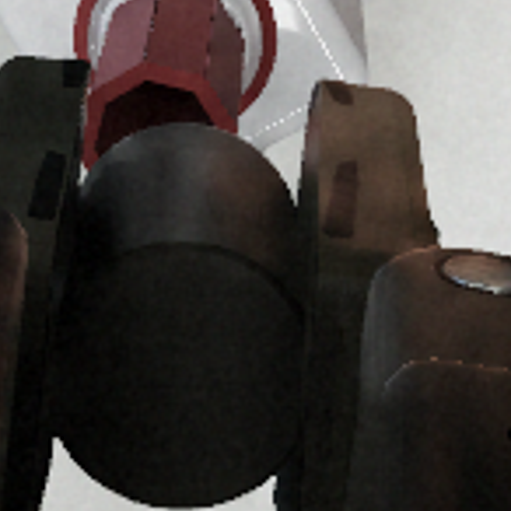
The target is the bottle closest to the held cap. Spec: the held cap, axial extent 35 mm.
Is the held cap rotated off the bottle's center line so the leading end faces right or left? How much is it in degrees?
Left, 1 degree
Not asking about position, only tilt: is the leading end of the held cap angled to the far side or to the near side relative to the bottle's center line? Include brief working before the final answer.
Leading end at (183, 235)
30 mm back along its center line: (181, 356)
If it were straight, that would be at (163, 389)
The difference has a component of 34.3 px to the near side
At about 15.2 px/mm, that's 34.3 / 15.2 = 2.3 mm
Its tail end leans asin(2.3 / 30) = 4° that way, so its leading end points to the far side
So: Far side
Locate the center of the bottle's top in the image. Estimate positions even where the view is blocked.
(157, 140)
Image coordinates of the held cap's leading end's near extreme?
(201, 123)
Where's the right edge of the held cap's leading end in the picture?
(298, 253)
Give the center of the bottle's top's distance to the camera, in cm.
20.9 cm
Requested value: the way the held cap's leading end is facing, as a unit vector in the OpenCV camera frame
[0.03, -0.15, 0.99]
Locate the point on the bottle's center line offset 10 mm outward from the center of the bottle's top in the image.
(150, 178)
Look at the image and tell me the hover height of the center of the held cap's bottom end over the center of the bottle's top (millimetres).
14.1 mm
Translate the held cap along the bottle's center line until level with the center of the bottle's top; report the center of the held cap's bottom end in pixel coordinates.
(191, 178)
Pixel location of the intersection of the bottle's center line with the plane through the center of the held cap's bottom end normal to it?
(147, 195)
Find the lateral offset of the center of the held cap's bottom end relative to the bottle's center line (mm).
4.0 mm
